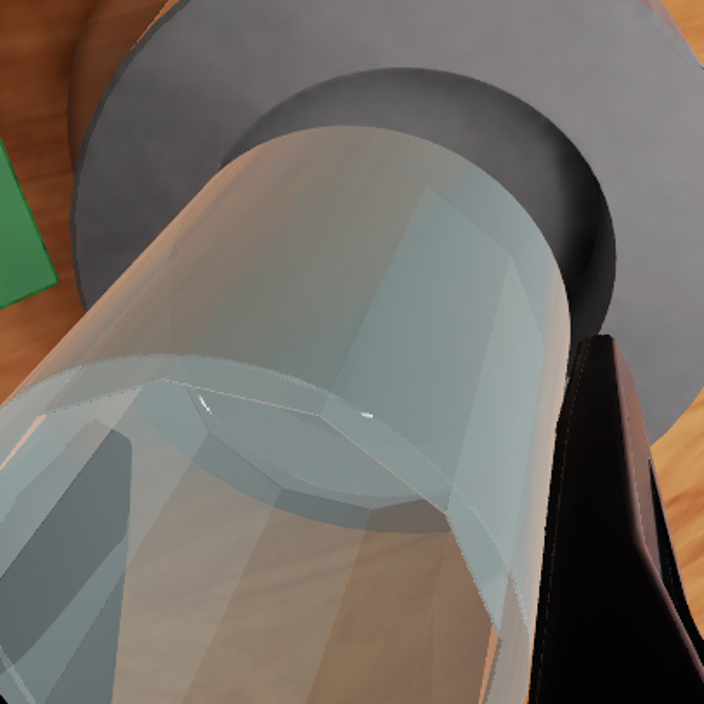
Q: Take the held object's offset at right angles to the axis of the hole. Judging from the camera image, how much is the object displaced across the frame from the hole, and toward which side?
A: 5.3 mm toward the left
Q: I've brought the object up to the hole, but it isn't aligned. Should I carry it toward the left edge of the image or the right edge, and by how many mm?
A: The right edge, 5.3 mm
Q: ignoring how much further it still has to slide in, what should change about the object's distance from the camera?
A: make it closer
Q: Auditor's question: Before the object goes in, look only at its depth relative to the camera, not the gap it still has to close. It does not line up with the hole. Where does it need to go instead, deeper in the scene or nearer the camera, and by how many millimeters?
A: Nearer the camera, 2.4 mm
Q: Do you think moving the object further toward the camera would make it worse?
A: No
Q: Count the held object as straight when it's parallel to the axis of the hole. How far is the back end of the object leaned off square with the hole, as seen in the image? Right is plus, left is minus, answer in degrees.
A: -9°
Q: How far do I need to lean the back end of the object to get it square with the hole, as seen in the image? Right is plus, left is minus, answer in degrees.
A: 9°
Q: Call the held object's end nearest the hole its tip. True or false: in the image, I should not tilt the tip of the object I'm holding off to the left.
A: False
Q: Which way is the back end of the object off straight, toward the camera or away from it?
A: Toward the camera, by 2°.
